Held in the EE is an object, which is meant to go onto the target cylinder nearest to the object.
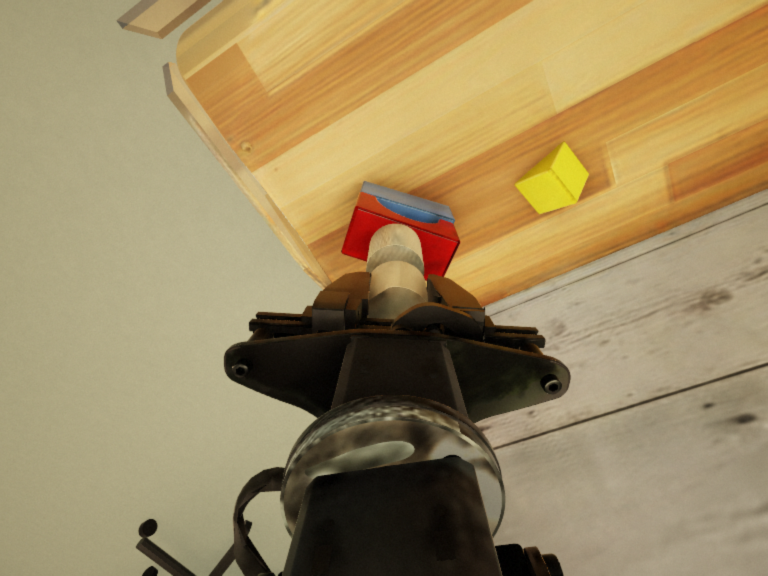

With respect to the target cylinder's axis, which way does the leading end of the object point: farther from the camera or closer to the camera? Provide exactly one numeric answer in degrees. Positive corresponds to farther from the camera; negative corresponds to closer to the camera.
5
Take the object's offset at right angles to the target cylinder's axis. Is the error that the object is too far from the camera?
Yes
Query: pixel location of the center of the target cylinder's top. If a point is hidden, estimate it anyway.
[395, 272]
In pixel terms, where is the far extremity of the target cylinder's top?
[395, 297]
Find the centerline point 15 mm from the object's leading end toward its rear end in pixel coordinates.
[396, 302]
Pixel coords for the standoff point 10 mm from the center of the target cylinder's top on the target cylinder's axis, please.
[395, 281]
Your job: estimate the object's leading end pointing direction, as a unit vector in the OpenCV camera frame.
[0.03, -0.41, 0.91]
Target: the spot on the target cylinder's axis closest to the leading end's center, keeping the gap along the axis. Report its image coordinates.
[395, 279]
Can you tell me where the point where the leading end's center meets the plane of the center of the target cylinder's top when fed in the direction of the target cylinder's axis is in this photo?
[396, 281]
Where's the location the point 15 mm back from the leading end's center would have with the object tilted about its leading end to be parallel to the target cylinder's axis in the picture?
[396, 305]
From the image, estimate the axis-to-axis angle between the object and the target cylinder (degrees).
5
